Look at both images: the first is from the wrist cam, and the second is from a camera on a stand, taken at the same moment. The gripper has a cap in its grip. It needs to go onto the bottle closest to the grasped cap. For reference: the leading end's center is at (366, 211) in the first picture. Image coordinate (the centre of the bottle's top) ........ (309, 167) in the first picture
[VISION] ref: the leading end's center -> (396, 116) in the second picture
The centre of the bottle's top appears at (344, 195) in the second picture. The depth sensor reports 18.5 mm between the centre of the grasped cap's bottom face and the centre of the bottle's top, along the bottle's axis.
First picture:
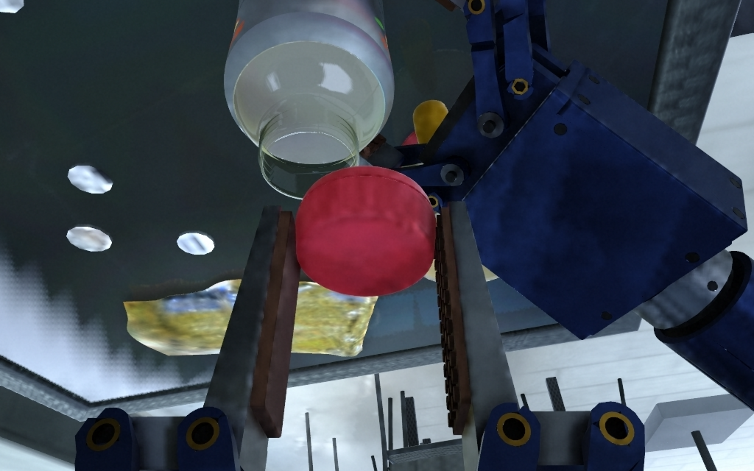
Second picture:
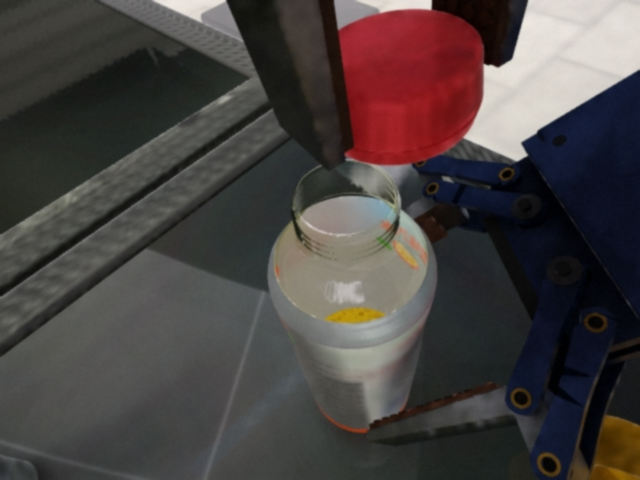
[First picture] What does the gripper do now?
Tilt the cap's tail end 4 degrees to the right and 2 degrees further from the camera, pivoting on its leading end. Move the cap 16.8 mm to the left. Then guide it straight on.
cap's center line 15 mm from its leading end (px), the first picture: (365, 251)
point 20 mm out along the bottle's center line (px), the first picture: (307, 217)
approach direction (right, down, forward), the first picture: [-0.06, -0.78, 0.62]
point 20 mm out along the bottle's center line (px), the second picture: (339, 138)
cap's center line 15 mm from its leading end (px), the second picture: (393, 60)
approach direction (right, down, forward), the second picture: [0.11, 0.59, 0.80]
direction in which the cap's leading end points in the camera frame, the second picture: [0.19, 0.59, 0.79]
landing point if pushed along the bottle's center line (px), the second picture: (393, 170)
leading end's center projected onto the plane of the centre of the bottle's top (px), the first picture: (363, 166)

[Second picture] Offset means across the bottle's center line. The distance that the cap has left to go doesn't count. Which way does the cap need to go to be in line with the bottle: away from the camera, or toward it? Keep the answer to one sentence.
It needs to go toward the camera.

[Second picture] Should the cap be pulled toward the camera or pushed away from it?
pulled
